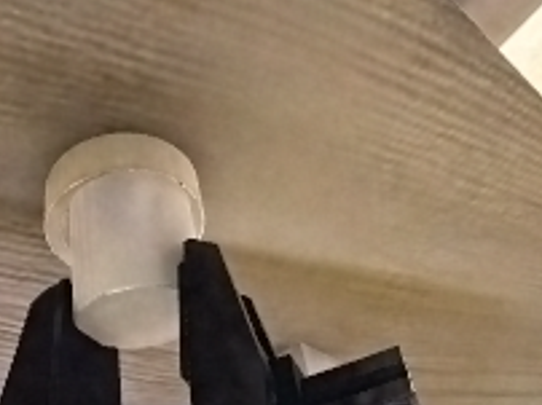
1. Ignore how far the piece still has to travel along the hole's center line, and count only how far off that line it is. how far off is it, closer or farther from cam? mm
closer, 11.1 mm

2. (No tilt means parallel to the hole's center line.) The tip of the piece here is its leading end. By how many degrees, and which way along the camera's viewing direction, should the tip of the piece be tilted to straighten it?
8° away from the camera

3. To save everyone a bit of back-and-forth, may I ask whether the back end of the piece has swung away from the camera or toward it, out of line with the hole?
Away

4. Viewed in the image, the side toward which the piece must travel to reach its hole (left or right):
Left
